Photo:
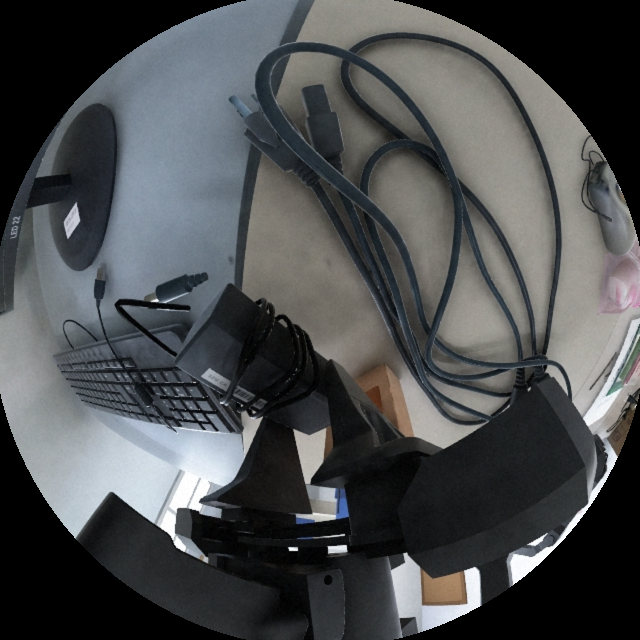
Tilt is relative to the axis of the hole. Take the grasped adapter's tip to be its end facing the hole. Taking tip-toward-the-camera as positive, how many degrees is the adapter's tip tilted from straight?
-11.9 degrees
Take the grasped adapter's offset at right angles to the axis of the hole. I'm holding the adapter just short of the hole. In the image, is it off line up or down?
down
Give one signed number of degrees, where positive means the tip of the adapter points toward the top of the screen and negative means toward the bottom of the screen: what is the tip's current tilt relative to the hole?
7.1
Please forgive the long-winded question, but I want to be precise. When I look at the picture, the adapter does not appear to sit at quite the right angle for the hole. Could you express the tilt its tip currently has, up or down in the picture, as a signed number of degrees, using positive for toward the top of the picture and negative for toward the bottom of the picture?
+7.1°
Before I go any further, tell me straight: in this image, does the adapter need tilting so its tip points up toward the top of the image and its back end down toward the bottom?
No
